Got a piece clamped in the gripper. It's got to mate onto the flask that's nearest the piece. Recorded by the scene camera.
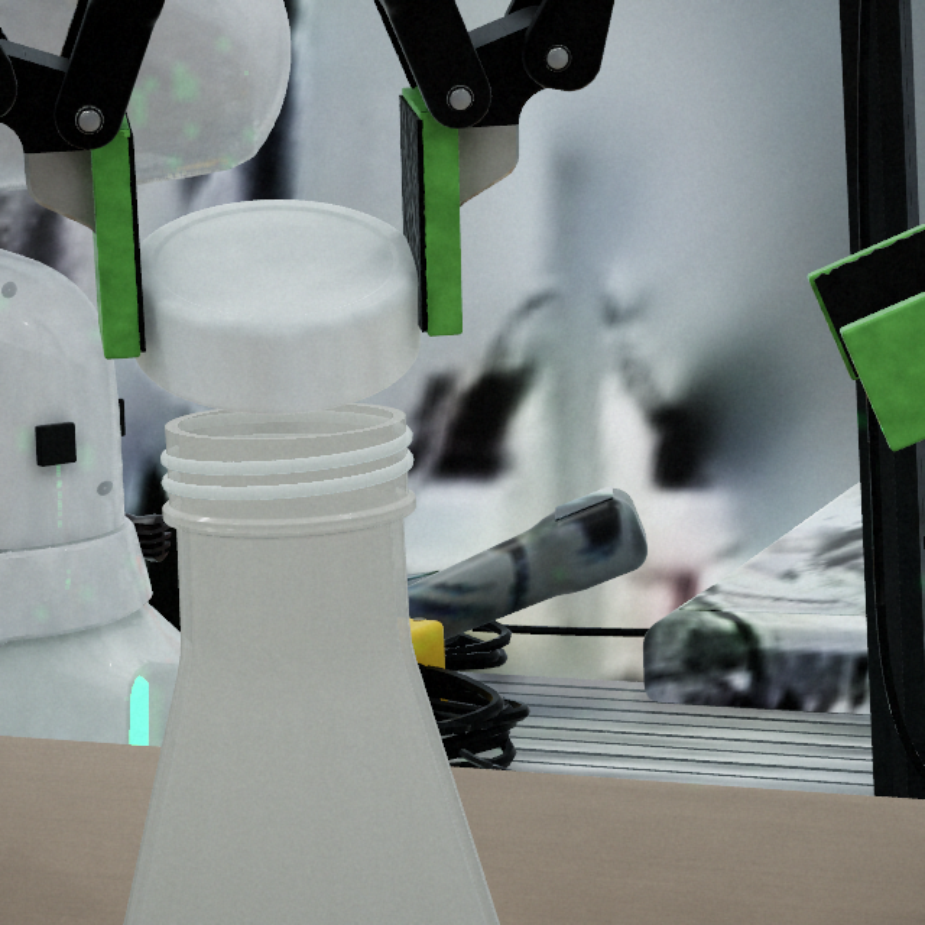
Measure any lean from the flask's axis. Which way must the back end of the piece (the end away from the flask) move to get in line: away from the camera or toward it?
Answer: Away from the camera
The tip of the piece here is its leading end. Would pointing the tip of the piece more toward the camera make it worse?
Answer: No
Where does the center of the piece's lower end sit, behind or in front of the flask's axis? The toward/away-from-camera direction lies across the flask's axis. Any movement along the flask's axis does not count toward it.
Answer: Behind
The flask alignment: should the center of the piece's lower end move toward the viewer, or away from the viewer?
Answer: Toward
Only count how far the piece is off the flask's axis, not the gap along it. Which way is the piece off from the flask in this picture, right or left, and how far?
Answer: Left, 1 mm
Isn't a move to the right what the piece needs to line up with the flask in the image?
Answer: Yes
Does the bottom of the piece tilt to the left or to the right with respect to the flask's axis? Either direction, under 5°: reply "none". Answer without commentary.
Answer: none
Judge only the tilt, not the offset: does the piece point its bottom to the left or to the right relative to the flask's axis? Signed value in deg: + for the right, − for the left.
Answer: -1
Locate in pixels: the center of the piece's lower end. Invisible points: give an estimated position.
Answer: [277, 346]
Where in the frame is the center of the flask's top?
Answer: [283, 420]
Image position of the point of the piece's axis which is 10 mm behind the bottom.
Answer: [276, 299]
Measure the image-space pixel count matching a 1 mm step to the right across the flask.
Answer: 5.3
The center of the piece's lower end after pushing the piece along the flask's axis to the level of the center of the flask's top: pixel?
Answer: [280, 416]
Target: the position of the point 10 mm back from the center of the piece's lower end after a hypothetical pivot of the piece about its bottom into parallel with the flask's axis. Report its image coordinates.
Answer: [274, 293]
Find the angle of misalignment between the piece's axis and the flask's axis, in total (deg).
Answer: 21°
